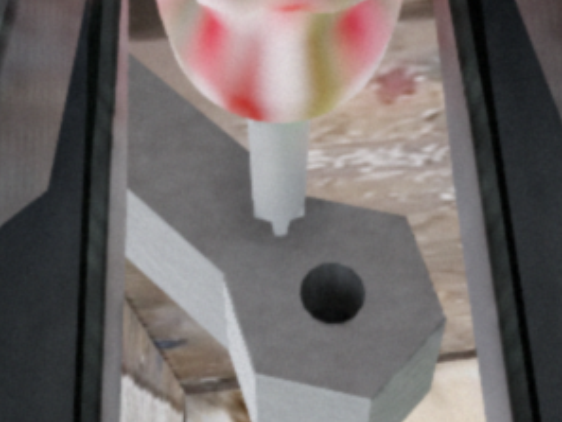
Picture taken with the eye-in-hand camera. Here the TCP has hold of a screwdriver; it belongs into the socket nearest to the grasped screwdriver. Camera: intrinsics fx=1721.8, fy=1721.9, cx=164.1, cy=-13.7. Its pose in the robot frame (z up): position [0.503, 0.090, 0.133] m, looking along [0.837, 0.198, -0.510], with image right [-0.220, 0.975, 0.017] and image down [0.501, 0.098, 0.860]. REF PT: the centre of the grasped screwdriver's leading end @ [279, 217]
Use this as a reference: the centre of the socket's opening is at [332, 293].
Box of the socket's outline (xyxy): [300, 263, 364, 323]
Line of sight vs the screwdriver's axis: 12°
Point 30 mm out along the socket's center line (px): [338, 188]
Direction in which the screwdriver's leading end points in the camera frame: [0.06, 0.34, 0.94]
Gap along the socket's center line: 1.5 mm
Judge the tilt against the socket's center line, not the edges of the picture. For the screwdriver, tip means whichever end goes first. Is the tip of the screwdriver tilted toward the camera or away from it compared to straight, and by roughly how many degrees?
Away from the camera, 11°
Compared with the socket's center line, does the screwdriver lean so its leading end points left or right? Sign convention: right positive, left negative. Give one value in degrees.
-1
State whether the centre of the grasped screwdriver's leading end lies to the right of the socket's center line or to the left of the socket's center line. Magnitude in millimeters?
Left, 6.5 mm
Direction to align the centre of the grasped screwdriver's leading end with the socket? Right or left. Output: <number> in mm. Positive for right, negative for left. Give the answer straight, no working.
6.5
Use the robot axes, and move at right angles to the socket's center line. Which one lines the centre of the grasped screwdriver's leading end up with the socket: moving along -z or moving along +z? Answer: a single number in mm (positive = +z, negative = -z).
9.1
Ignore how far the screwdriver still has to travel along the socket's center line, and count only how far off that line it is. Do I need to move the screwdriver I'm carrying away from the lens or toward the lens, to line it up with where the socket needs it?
I need to move it toward the lens.
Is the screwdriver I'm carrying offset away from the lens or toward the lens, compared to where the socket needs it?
It's offset away from the lens.
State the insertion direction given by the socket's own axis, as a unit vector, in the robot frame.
[0.96, 0.28, 0.00]
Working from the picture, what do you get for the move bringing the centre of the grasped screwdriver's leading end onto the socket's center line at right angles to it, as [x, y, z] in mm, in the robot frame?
[-1.6, 5.6, 9.1]
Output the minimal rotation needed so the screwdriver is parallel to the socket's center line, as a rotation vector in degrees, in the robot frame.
[3, -10, 0]
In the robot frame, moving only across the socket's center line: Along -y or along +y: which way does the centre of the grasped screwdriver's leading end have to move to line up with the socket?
+y
